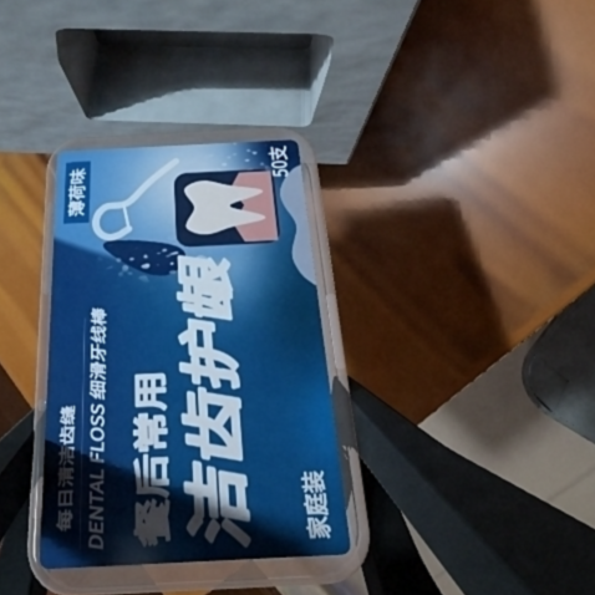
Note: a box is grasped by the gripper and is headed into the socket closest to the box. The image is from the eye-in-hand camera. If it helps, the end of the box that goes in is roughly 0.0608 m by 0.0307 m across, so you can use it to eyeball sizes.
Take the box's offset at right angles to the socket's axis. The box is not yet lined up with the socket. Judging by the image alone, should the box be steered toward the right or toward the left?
Toward the right
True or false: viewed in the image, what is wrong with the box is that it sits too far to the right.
False
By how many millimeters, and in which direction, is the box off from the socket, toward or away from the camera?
7.4 mm away from the camera
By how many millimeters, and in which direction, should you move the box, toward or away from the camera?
7.4 mm toward the camera
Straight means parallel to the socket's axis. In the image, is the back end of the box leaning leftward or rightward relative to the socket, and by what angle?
Rightward, 7°
